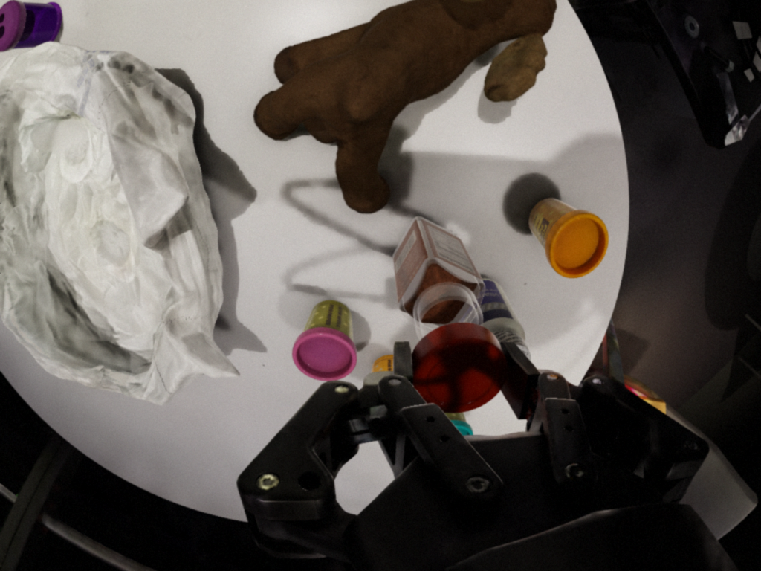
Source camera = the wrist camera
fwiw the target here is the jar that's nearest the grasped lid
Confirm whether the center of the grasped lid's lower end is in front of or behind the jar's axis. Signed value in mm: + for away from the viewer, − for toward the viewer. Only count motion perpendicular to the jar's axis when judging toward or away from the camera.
-3
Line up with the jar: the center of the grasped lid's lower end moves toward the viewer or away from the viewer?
Away
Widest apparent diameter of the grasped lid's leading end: 93 px
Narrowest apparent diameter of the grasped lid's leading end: 71 px
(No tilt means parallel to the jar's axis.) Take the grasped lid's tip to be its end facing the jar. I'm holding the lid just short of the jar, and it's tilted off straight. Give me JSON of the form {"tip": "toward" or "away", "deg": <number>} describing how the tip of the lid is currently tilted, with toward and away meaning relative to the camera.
{"tip": "away", "deg": 5}
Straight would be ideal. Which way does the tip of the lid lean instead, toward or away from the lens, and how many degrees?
Away from the lens, 5°
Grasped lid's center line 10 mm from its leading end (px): [459, 375]
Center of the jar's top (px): [450, 325]
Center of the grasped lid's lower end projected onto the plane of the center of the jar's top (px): [445, 322]
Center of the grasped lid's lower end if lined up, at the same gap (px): [461, 365]
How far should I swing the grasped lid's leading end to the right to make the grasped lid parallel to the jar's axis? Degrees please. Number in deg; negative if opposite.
0
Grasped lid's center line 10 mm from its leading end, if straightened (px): [460, 376]
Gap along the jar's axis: 32 mm
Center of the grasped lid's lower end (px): [456, 361]
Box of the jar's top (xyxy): [415, 296, 483, 351]
